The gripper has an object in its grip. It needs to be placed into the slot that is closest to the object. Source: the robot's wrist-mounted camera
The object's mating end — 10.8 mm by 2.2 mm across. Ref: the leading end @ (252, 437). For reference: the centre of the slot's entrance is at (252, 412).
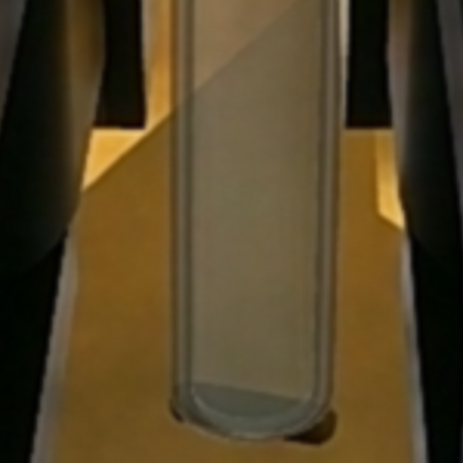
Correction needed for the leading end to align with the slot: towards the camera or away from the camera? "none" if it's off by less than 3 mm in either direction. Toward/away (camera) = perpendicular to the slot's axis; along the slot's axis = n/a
away

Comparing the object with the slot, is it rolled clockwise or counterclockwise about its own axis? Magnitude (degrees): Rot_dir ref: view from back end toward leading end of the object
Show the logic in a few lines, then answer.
Across its leading end, its midline runs from (194, 438) to (310, 437)
Matched to the slot, that would run from (196, 428) to (309, 447)
So it's rolled about 12° counterclockwise
=> counterclockwise, 12 degrees

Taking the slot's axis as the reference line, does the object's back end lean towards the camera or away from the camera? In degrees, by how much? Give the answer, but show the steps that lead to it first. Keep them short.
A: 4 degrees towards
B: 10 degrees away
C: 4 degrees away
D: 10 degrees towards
Leading end at (252, 437)
30 mm back along its center line: (256, 90)
If it were straight, that would be at (259, 116)
The difference has a component of 26.4 px away from the camera
At about 12.15 px/mm, that's 26.4 / 12.15 = 2.2 mm
Its back end leans asin(2.2 / 30) = 4° that way, so its leading end points towards the camera
=> C

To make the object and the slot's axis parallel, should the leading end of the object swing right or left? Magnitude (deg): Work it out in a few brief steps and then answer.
Leading end at (252, 437)
30 mm back along its center line: (256, 90)
If it were straight, that would be at (259, 116)
The difference has a component of 4.0 px left
At about 16.54 px/mm, that's 4.0 / 16.54 = 0.2 mm
Its back end leans asin(0.2 / 30) = 0° that way
=> 0 degrees
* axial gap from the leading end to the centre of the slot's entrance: 6.5 mm
